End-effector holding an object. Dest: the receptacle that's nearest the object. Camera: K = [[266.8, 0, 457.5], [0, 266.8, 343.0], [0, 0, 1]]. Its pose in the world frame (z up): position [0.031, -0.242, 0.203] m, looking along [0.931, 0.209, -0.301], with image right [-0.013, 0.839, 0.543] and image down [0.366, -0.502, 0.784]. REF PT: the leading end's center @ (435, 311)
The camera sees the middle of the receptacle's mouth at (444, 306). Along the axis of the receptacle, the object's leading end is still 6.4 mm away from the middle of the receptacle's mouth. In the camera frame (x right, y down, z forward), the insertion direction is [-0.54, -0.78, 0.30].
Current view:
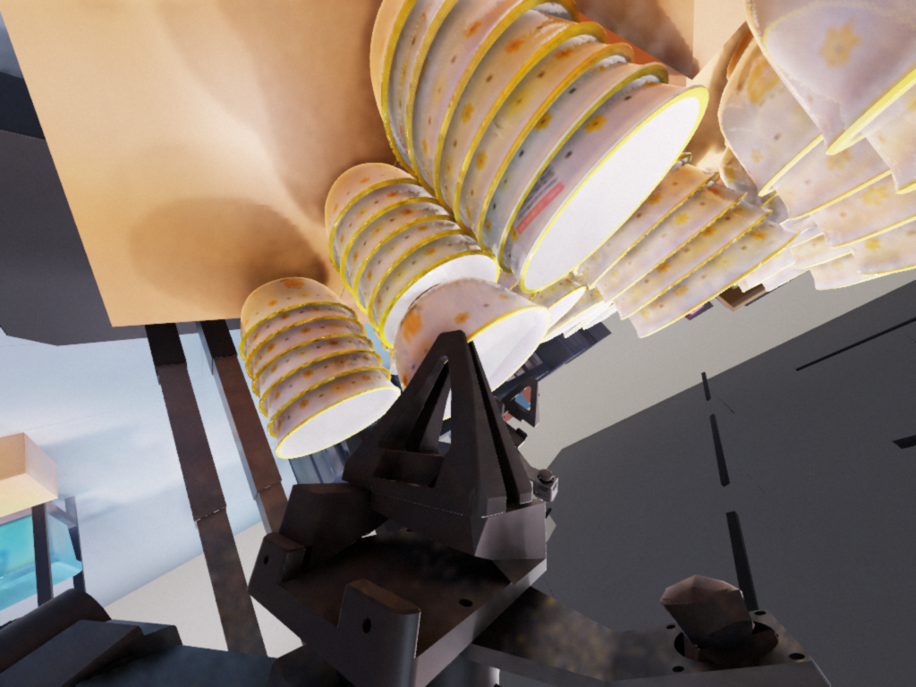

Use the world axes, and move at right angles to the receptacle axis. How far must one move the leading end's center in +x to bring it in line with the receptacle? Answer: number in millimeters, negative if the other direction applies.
13

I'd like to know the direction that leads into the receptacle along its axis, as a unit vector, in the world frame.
[0.00, 0.00, -1.00]

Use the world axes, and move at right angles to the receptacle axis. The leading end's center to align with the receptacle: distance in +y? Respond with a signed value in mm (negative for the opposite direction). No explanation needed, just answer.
11

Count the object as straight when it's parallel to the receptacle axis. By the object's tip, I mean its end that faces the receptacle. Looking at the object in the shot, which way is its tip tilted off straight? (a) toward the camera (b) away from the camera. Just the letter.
b

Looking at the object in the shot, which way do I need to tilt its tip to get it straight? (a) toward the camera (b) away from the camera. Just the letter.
a

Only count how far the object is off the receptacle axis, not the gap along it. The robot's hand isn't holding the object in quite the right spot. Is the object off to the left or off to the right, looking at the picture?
It's off to the left.

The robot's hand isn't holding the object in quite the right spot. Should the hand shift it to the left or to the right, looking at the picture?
It should shift it to the right.

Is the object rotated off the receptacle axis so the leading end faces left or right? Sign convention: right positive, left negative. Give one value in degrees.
-4

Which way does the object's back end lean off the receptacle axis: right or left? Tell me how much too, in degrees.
Right, 4°

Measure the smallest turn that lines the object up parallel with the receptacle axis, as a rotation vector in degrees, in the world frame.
[2, 9, 0]

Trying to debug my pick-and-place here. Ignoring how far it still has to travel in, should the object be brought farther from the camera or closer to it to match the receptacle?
Farther

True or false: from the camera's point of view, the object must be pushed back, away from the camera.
True
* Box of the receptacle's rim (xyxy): [384, 255, 497, 346]
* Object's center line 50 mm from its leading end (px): (471, 356)
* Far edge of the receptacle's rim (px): (456, 326)
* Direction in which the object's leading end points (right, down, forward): [-0.56, -0.71, 0.43]
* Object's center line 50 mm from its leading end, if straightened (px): (470, 361)
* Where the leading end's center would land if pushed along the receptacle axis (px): (431, 305)
